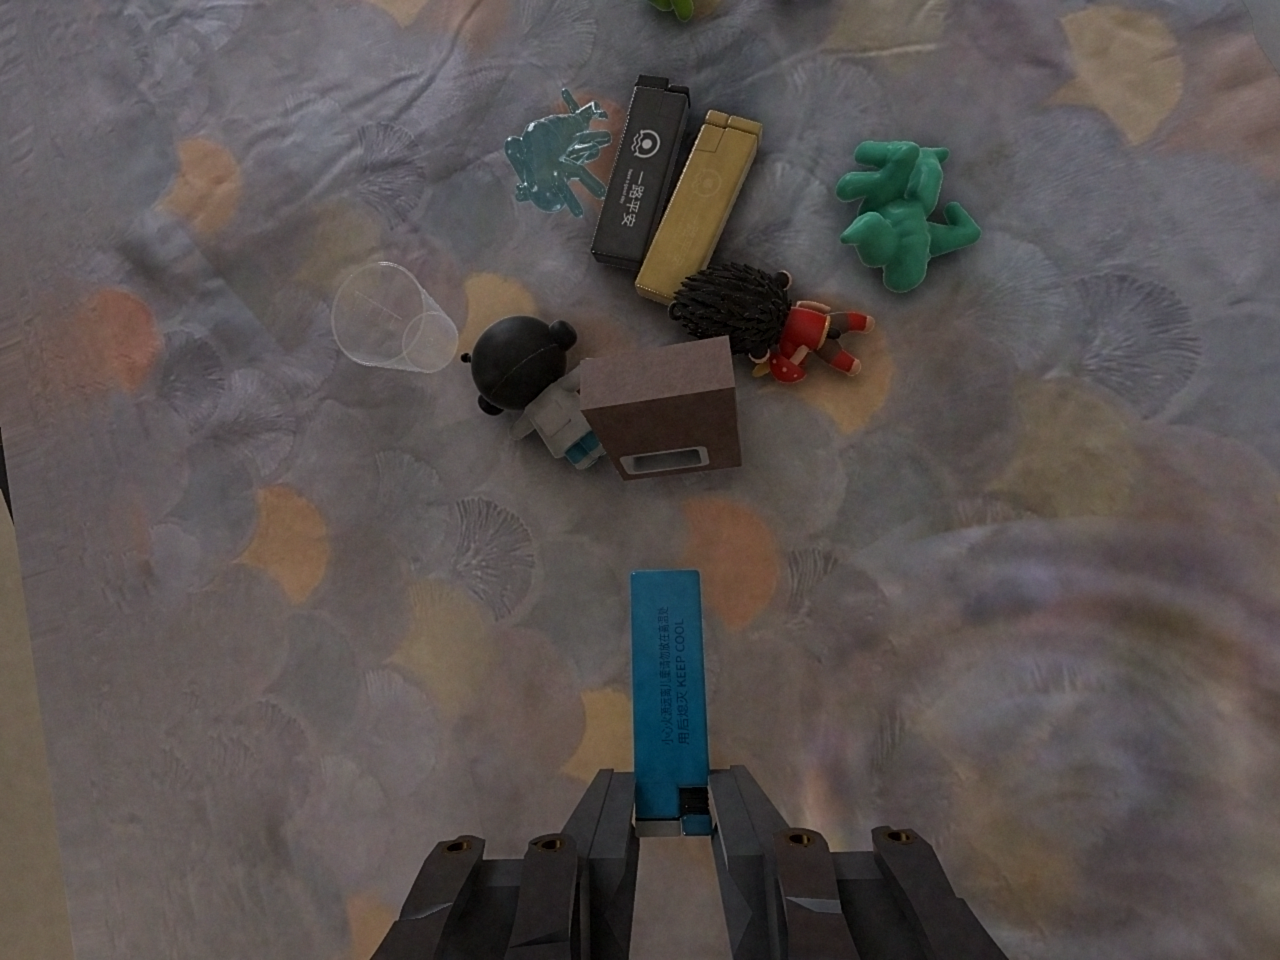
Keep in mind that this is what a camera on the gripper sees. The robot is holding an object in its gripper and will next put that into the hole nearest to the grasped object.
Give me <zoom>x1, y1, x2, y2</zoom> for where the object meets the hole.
<zoom>340, 330, 970, 960</zoom>
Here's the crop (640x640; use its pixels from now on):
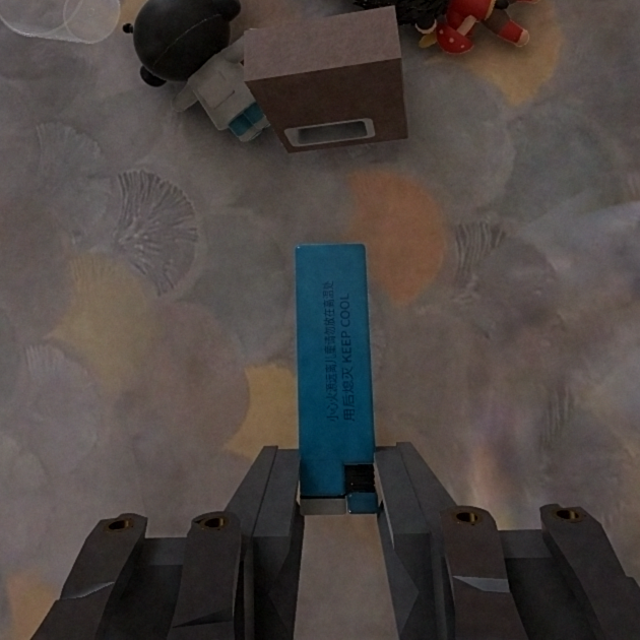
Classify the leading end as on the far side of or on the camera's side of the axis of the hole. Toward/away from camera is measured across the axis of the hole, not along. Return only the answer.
Far side
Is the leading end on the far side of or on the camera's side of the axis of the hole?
Far side
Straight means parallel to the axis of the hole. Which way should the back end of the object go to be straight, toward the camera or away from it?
Toward the camera, by 12°.
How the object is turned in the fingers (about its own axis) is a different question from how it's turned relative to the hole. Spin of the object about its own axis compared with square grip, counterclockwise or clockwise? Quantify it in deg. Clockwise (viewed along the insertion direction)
0°
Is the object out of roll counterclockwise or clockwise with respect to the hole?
Clockwise
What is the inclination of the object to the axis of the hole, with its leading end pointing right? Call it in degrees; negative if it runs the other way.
1
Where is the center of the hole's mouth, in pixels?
(330, 133)
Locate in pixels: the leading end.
(329, 244)
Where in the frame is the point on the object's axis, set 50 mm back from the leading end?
(335, 405)
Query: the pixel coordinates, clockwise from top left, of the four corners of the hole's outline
(290, 129), (364, 120), (368, 136), (299, 144)
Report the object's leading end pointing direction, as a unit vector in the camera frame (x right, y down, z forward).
[-0.03, -0.98, 0.21]
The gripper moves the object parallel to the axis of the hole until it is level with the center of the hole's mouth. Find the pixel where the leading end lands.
(324, 147)
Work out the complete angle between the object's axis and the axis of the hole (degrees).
12°
